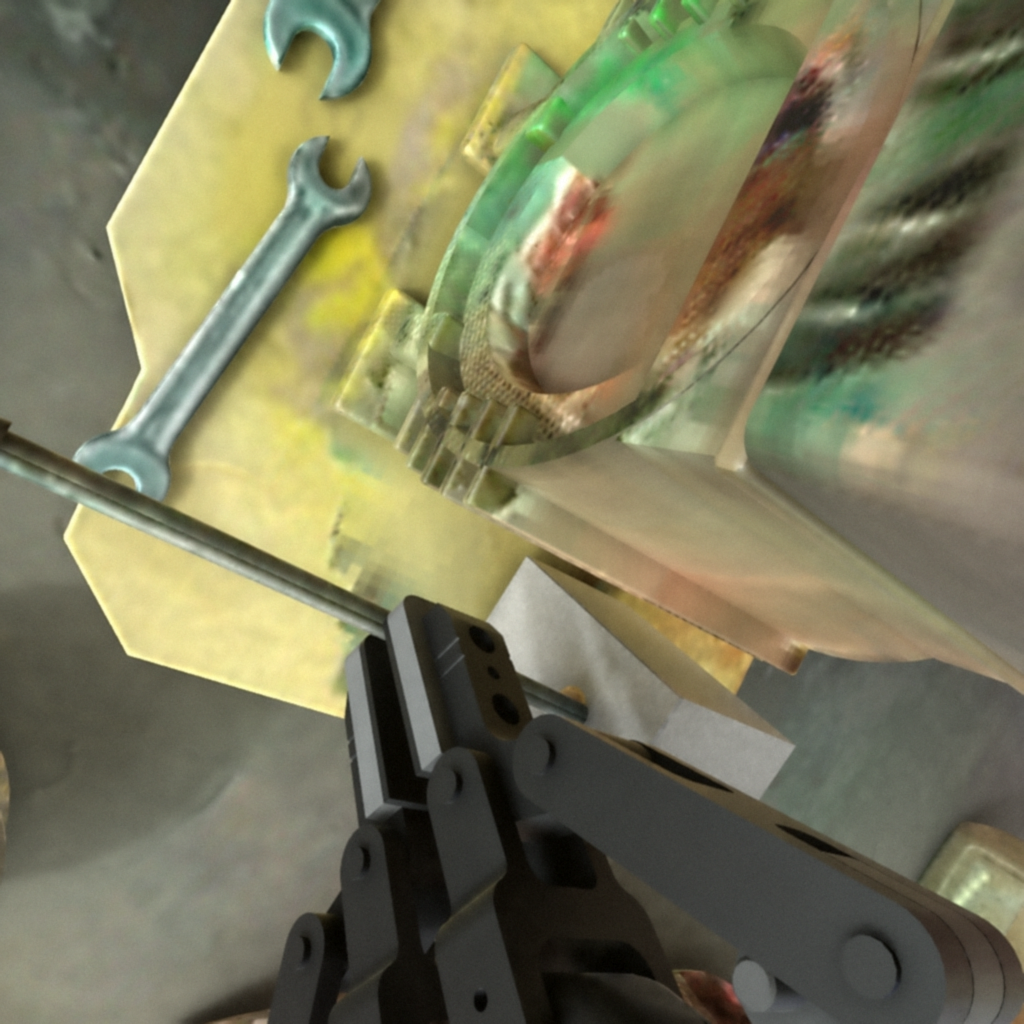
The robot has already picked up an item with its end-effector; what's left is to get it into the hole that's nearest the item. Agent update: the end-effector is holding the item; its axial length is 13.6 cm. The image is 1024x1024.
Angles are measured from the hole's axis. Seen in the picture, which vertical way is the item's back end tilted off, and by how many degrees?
Up, 3.6°
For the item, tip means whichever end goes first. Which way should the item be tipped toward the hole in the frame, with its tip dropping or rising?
rising
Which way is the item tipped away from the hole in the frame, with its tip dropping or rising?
dropping
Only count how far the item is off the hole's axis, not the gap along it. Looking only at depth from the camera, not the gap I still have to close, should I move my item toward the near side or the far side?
Toward the far side.
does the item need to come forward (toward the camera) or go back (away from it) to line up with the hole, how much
back, 5 mm
